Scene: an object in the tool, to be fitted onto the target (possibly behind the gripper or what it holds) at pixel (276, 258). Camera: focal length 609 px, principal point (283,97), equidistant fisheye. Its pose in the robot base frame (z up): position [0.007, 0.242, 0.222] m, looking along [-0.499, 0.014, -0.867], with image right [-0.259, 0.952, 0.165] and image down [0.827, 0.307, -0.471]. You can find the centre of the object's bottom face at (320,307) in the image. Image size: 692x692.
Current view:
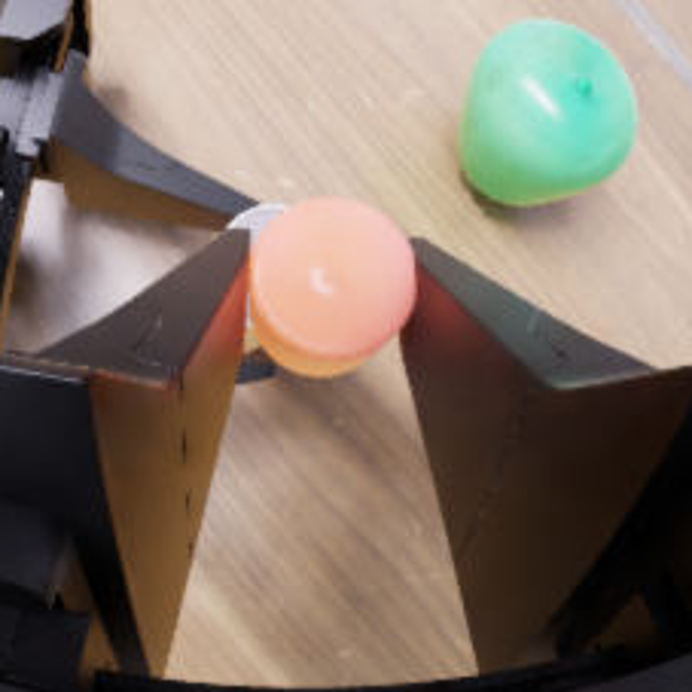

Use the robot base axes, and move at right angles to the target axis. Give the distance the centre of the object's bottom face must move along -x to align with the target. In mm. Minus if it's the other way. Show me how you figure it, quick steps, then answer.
Move right ≈ -7.2 mm, along [-0.26, 0.96, 0.00]
Move down in the image ≈ -11.9 mm, along [0.96, 0.26, 0.00]
x: -7.2 × -0.26 + -11.9 × 0.96 = -9.6 mm
So: +9.6

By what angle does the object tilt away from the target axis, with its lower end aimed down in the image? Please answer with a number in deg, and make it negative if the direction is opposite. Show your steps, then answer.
Lower end at (320,307)
20 mm back along its center line: (331,281)
If it were straight, that would be at (348,288)
The difference has a component of 7.2 px up in the image
At about 5.97 px/mm, that's 7.2 / 5.97 = 1.2 mm
Its upper end leans asin(1.2 / 20) = 3° that way, so its lower end points down in the image
So: +3

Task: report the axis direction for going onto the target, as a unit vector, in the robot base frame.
[0.00, 0.00, -1.00]

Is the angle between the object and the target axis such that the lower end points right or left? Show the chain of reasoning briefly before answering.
Lower end at (320,307)
20 mm back along its center line: (331,281)
If it were straight, that would be at (348,288)
The difference has a component of 15.8 px left
At about 5.97 px/mm, that's 15.8 / 5.97 = 2.6 mm
Its upper end leans asin(2.6 / 20) = 7° that way, so its lower end points right
So: right

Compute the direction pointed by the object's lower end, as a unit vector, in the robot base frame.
[0.02, 0.14, -0.99]

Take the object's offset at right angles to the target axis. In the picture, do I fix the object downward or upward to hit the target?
Fix it upward in the picture.

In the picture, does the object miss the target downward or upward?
It misses downward in the picture.

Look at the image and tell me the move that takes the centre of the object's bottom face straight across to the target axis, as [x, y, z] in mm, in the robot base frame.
[-9.6, -10.1, 0.0]
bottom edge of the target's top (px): (275,316)
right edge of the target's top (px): (333,260)
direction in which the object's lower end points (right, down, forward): [-0.03, 0.53, 0.85]
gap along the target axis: 10.1 mm
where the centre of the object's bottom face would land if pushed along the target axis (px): (309,314)
